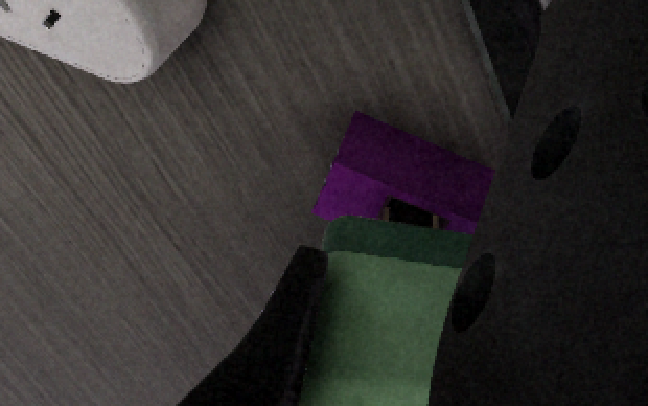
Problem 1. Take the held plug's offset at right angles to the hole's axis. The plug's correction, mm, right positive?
1.1 mm

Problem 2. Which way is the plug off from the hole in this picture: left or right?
left

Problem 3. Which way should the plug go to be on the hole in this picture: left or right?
right

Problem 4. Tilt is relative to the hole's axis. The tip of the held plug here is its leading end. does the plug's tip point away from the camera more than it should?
yes

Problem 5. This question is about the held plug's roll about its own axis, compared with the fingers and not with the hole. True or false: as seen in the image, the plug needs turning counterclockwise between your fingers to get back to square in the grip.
False

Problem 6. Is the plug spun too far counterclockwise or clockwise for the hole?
Counterclockwise

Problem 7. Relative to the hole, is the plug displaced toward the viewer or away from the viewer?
Toward the viewer

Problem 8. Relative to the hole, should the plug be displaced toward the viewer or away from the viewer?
Away from the viewer

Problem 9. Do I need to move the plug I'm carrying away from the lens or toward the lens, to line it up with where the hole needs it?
I need to move it away from the lens.

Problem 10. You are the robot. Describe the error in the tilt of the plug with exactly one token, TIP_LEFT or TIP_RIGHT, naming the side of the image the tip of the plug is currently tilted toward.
TIP_LEFT
